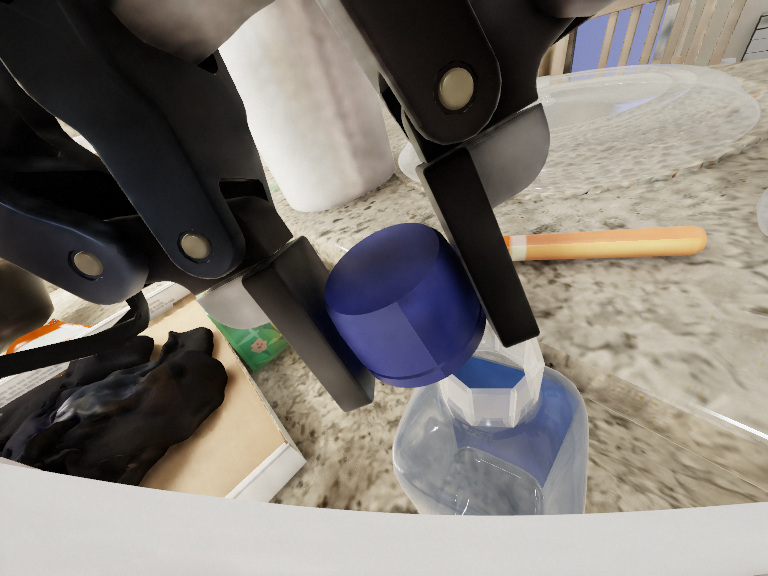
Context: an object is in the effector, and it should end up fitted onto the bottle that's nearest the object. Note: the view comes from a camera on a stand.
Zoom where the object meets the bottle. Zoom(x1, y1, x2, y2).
zoom(240, 180, 580, 520)
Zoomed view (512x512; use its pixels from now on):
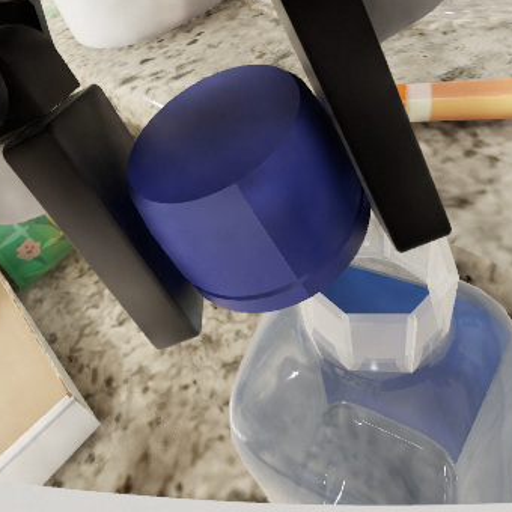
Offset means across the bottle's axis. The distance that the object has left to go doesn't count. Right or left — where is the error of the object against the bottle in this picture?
Left
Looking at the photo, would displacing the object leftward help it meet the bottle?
No
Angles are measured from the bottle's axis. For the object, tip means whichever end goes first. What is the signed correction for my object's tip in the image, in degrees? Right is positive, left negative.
-12°
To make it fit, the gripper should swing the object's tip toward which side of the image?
Left
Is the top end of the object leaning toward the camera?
Yes
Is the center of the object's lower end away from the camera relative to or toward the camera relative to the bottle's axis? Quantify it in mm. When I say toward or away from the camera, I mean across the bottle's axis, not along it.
1.5 mm away
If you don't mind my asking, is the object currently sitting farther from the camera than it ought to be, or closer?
farther
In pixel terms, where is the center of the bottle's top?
(368, 252)
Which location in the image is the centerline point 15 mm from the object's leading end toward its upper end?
(229, 159)
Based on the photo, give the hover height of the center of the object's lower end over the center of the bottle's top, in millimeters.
9.0
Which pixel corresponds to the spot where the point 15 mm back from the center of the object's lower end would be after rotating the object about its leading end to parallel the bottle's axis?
(251, 152)
